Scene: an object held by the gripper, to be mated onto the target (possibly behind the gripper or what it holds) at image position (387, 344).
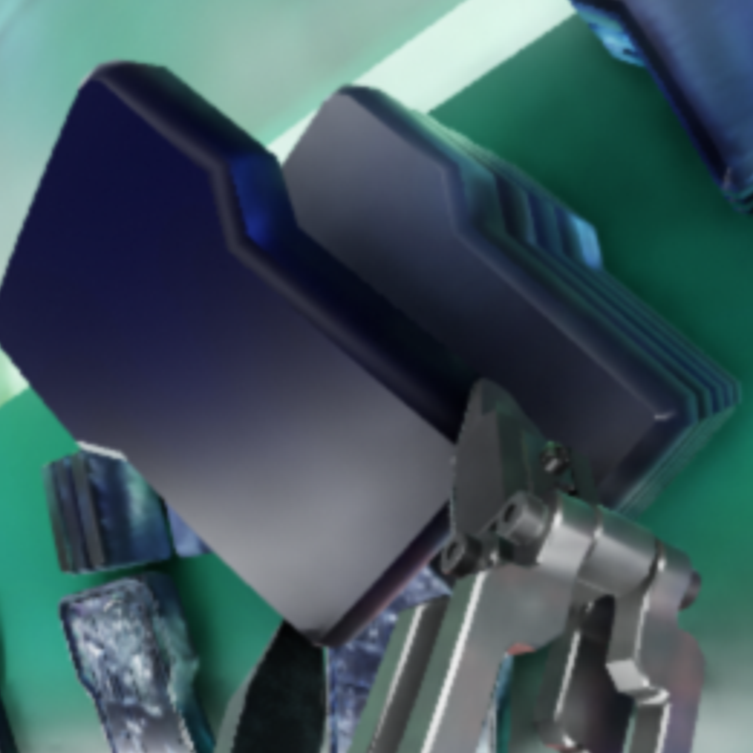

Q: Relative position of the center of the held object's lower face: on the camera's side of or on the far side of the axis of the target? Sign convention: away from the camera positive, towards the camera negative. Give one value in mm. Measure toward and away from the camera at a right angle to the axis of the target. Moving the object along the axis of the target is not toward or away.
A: +30.1
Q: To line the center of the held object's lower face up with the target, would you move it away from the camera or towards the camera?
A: Towards
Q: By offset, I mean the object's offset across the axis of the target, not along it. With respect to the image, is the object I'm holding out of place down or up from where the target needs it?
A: down
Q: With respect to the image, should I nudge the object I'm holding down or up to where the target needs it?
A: up
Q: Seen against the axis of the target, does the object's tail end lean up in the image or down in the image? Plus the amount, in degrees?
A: 14.2 deg down
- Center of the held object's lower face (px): (237, 352)
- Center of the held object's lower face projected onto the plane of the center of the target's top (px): (299, 356)
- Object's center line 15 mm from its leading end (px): (201, 365)
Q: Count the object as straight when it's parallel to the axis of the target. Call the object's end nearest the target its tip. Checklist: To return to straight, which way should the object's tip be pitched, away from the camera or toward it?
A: The tip should be pitched 8.0° toward the camera.
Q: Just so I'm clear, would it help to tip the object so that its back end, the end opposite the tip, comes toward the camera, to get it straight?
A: No
